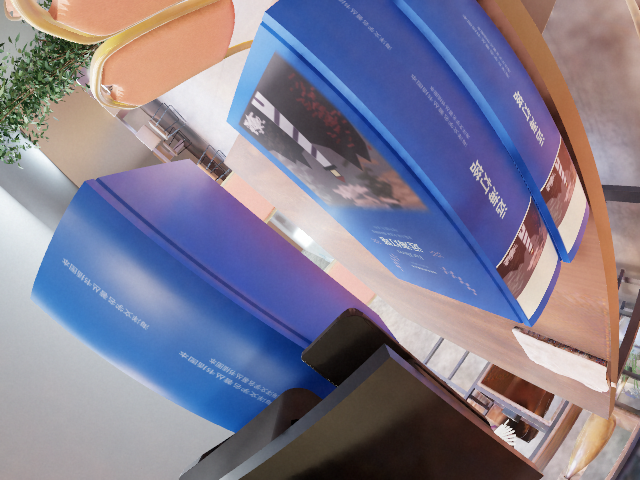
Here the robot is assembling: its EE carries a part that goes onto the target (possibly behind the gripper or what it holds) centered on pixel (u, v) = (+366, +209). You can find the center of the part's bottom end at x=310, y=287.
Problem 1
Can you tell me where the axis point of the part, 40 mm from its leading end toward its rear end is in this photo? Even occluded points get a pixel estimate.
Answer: x=266, y=334
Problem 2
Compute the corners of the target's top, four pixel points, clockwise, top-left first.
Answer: x=263, y=10, x=532, y=328, x=397, y=278, x=225, y=121
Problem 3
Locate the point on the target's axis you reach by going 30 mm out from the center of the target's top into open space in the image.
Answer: x=337, y=247
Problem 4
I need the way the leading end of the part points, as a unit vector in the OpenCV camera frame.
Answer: [0.67, -0.74, -0.08]
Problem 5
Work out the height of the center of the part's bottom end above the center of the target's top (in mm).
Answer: 59 mm
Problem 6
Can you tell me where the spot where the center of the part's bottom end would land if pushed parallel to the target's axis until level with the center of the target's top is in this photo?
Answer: x=371, y=208
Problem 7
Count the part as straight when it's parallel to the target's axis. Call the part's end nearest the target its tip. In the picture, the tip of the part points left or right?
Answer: right
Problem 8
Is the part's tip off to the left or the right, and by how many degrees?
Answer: The right, 5°
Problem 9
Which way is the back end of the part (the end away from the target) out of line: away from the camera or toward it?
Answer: Away from the camera
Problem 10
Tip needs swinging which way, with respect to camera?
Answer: Away from the camera.
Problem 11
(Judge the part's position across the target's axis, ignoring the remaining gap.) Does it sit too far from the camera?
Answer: No.
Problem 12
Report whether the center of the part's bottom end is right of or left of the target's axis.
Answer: Right
